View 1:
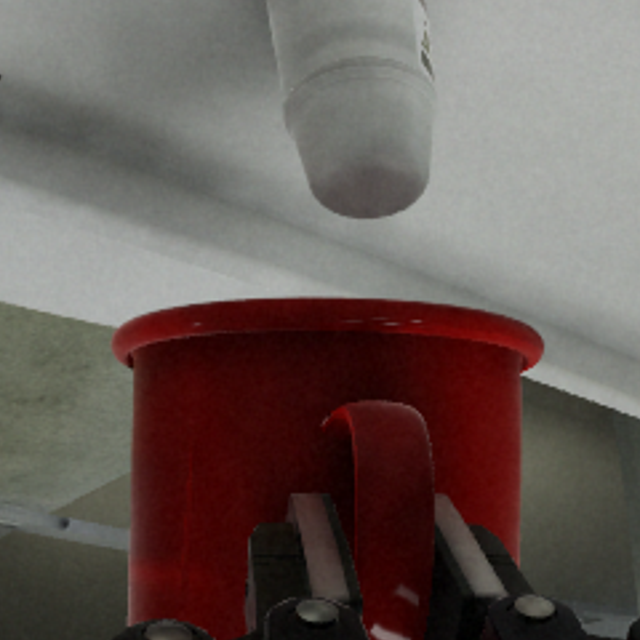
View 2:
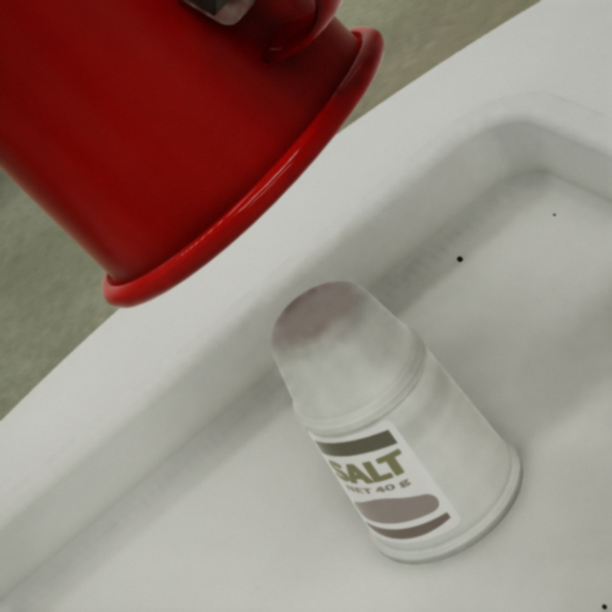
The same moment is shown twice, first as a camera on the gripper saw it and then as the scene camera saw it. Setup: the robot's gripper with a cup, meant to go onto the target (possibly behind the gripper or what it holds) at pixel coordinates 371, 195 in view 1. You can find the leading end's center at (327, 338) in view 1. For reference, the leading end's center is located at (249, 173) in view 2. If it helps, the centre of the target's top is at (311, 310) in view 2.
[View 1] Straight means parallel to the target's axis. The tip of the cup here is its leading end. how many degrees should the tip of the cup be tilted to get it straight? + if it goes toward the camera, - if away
-16.1°
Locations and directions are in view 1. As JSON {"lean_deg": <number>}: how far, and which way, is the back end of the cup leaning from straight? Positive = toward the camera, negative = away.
{"lean_deg": -16.1}
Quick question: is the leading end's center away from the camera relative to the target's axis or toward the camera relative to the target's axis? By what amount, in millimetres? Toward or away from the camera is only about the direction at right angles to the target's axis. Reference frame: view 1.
Away, 1.0 mm
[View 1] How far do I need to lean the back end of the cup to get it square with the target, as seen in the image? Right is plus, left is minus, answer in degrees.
4.1°
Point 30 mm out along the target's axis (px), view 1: (382, 310)
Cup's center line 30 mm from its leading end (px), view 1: (325, 479)
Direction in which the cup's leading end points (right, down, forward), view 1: [0.03, -0.98, 0.17]
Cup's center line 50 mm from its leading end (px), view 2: (101, 24)
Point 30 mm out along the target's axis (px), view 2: (248, 221)
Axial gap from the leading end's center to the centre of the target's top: 35.2 mm
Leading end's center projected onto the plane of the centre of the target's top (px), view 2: (321, 278)
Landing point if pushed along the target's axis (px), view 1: (318, 201)
